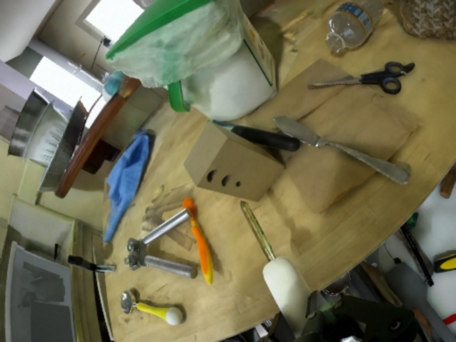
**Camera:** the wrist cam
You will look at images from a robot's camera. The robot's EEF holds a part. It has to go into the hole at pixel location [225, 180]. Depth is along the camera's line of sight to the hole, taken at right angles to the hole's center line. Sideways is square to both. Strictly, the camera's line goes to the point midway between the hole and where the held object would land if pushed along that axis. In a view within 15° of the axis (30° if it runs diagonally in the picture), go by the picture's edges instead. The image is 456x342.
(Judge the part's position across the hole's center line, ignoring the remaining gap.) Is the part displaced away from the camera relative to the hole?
Yes

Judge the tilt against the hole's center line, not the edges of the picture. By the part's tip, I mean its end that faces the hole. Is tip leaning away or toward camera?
toward

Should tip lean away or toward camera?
away

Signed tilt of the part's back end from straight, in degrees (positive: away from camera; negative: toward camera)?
+5.4°

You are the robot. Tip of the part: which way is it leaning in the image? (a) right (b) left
a
